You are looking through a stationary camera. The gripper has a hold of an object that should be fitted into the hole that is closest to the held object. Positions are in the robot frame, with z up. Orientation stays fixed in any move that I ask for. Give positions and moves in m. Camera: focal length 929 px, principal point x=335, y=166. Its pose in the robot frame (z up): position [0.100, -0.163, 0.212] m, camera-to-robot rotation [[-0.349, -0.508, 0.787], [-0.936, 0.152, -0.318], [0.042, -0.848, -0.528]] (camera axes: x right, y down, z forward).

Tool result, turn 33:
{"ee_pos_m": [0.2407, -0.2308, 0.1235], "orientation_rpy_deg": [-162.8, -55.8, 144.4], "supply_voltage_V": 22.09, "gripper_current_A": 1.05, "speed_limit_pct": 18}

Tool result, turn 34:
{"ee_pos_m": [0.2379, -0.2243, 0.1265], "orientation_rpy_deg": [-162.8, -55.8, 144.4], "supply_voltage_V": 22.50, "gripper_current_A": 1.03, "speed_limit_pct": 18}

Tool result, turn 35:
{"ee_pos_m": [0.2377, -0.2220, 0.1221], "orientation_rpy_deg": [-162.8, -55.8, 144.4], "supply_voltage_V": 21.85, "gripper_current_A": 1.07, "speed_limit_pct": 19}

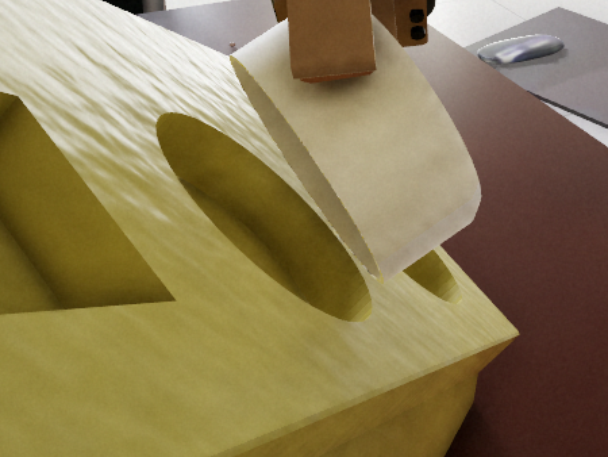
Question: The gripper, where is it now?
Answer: [0.2377, -0.2220, 0.1221]
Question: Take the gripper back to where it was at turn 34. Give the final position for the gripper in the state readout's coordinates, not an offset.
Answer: [0.2379, -0.2243, 0.1265]
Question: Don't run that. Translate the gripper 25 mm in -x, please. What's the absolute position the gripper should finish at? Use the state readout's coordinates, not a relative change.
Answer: [0.2127, -0.2220, 0.1221]
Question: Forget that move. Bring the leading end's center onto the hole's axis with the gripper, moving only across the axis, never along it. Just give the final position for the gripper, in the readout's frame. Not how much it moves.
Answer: [0.2415, -0.2246, 0.1198]
